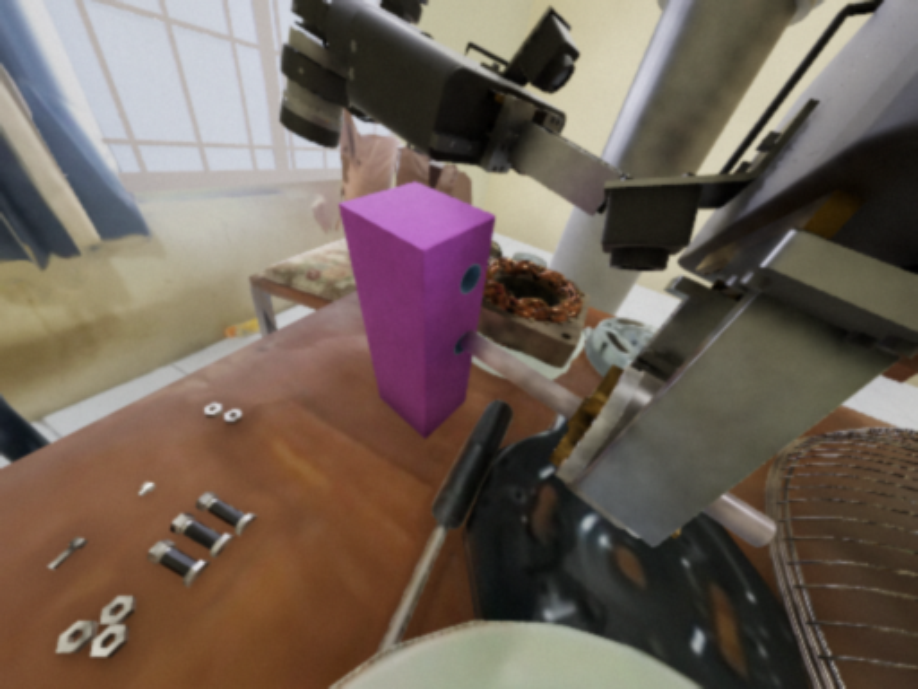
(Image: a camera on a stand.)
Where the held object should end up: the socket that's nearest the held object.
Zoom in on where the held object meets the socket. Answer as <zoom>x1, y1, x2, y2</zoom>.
<zoom>360, 250, 540, 430</zoom>
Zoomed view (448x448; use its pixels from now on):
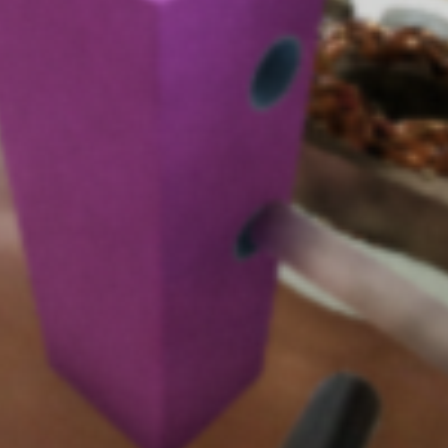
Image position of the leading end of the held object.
(265, 221)
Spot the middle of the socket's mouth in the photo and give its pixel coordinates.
(256, 232)
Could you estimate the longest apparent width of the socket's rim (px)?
62
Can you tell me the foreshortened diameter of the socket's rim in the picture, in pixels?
25
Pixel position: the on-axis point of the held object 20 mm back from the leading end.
(351, 276)
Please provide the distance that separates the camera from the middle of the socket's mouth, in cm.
14.2 cm
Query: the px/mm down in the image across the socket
5.2
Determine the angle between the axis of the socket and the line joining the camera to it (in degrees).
66
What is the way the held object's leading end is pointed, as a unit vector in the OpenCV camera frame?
[-0.76, -0.51, 0.41]
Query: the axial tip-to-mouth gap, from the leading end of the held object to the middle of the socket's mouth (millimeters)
0.4
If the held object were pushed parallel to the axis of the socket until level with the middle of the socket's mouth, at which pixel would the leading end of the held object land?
(264, 219)
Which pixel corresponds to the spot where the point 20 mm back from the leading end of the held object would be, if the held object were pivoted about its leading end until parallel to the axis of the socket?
(350, 277)
